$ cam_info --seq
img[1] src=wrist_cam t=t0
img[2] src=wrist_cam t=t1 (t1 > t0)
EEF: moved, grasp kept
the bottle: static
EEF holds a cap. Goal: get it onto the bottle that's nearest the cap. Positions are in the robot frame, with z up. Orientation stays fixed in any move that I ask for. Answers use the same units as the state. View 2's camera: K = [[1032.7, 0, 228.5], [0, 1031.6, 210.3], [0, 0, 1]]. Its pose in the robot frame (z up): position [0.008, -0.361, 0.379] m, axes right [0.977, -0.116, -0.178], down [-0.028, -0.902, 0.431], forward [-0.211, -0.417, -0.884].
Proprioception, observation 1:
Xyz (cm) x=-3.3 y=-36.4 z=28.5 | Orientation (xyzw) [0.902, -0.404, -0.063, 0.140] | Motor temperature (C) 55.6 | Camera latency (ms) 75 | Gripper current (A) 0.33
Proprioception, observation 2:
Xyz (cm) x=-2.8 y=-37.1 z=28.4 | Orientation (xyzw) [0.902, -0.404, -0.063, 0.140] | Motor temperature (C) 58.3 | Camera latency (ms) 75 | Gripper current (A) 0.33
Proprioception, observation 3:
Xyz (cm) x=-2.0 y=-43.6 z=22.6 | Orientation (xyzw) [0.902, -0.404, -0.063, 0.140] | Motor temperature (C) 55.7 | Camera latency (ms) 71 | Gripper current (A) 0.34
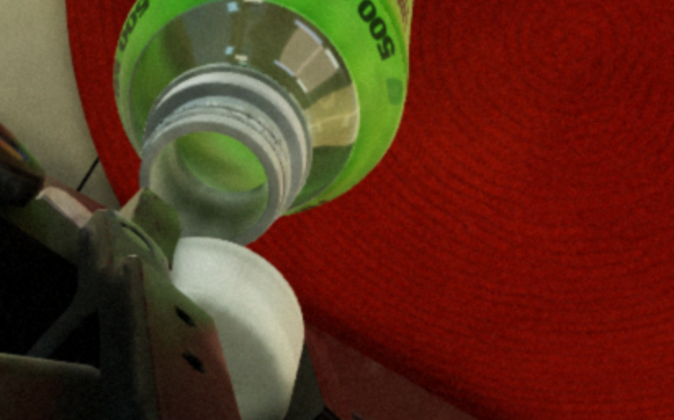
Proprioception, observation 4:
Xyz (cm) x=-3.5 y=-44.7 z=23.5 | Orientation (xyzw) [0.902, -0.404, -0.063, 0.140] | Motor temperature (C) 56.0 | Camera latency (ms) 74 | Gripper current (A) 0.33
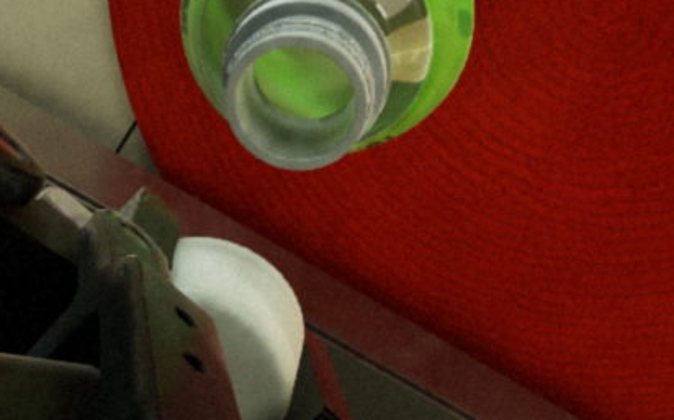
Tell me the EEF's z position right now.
23.5 cm
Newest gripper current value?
0.33 A
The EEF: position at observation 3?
x=-2.0 y=-43.6 z=22.6
